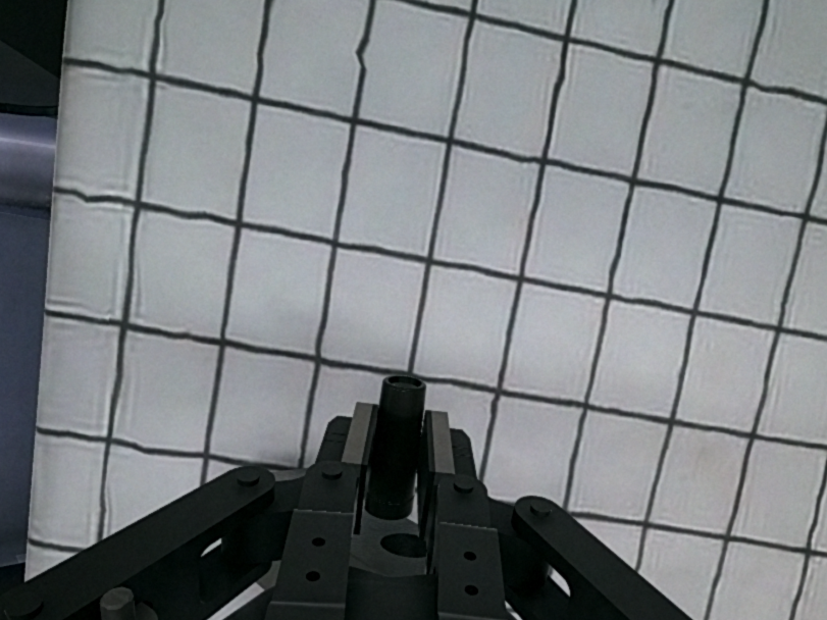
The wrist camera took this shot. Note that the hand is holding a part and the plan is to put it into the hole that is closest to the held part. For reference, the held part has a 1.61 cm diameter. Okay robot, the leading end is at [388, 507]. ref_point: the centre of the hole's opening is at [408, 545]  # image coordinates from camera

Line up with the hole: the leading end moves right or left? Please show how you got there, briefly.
Leading end at [388, 507], hole at [408, 545]
Gap along the axis ≈ 7.4 mm
Pushed straight in, it lands at [385, 529]
Its miss has a component of 25.5 px left
Scale that way ≈ 3.13 px/mm
Offset = 25.5 / 3.13 = 8.1 mm
Answer: right

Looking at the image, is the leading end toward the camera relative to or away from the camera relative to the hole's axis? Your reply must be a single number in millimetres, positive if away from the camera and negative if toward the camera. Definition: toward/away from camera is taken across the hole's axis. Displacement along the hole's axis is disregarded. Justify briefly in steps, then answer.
Leading end at [388, 507], hole at [408, 545]
Gap along the axis ≈ 7.4 mm
Pushed straight in, it lands at [385, 529]
Its miss has a component of 12.6 px away from the camera
Scale that way ≈ 1.24 px/mm
Offset = 12.6 / 1.24 = 10.2 mm
Answer: 10.2

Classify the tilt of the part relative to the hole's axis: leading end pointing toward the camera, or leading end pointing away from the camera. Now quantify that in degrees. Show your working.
If it were straight, the part would be seen about 70° from end-on
It's seen about 60° from end-on
Its rear end leans 70 - 60 = 10° toward the camera, so its leading end points away from the camera
Answer: 10 degrees away

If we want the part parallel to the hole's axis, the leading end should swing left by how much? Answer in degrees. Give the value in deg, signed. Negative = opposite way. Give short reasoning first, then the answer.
Leading end at [388, 507]
30 mm back along its center line: [399, 423]
If it were straight, that would be at [399, 418]
The difference has a component of 0.6 px right
At about 3.17 px/mm, that's 0.6 / 3.17 = 0.2 mm
Its rear end leans asin(0.2 / 30) = 0° that way
Answer: 0
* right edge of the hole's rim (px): [437, 548]
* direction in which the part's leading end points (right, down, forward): [-0.14, 0.94, 0.30]
